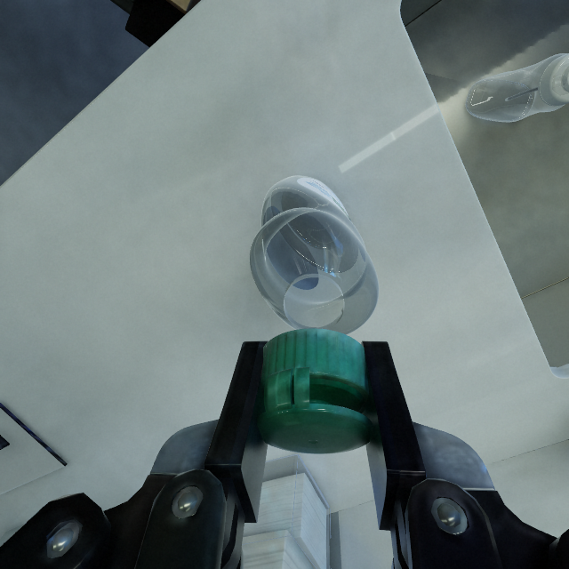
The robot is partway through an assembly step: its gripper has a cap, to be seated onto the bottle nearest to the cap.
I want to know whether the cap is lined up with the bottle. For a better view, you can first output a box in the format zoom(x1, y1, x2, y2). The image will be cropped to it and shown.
zoom(140, 240, 410, 510)
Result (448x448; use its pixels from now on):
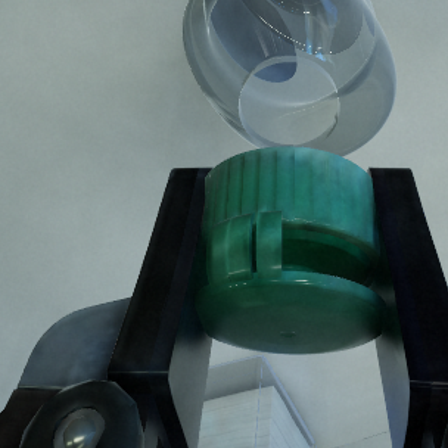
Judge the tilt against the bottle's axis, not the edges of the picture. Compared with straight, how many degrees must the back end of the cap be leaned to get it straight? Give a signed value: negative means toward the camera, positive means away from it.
-24°
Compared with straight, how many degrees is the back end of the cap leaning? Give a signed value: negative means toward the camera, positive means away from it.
+24°
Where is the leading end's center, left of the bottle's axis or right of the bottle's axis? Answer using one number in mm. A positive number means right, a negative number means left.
+0.2
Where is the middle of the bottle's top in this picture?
[288, 101]
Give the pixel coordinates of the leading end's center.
[287, 197]
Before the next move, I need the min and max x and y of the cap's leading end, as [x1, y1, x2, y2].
[201, 145, 376, 238]
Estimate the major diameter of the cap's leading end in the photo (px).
176 px
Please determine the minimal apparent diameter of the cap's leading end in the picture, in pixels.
93 px
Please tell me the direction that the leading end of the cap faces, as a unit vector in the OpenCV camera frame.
[0.06, -0.72, 0.69]
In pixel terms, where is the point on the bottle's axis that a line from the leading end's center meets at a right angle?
[286, 197]
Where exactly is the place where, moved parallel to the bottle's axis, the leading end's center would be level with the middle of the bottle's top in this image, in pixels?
[289, 101]
